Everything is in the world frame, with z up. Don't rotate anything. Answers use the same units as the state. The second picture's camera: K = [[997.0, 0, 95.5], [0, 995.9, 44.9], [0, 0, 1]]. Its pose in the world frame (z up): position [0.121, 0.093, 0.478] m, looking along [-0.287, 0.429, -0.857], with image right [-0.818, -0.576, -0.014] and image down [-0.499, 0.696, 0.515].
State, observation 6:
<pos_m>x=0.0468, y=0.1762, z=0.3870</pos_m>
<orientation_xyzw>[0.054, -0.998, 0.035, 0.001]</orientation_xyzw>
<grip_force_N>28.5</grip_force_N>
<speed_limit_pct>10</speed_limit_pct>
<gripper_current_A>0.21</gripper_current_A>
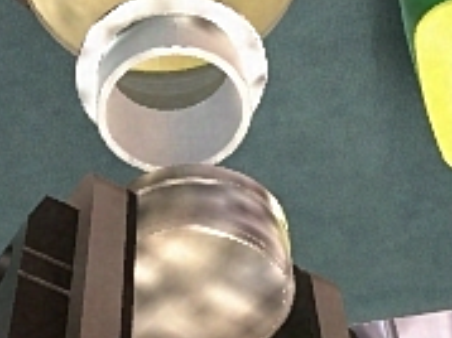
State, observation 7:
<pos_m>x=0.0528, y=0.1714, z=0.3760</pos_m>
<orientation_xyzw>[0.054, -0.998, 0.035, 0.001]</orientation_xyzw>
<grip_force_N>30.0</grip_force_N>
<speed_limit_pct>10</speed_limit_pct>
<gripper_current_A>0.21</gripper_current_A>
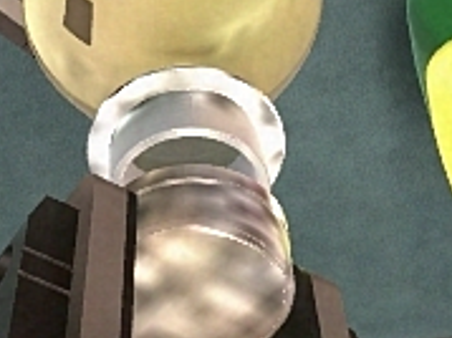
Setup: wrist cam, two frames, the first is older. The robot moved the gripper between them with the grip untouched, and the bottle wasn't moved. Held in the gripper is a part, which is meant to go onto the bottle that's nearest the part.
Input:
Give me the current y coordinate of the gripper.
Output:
0.1714 m
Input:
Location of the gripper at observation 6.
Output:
x=0.0468, y=0.1762, z=0.3870
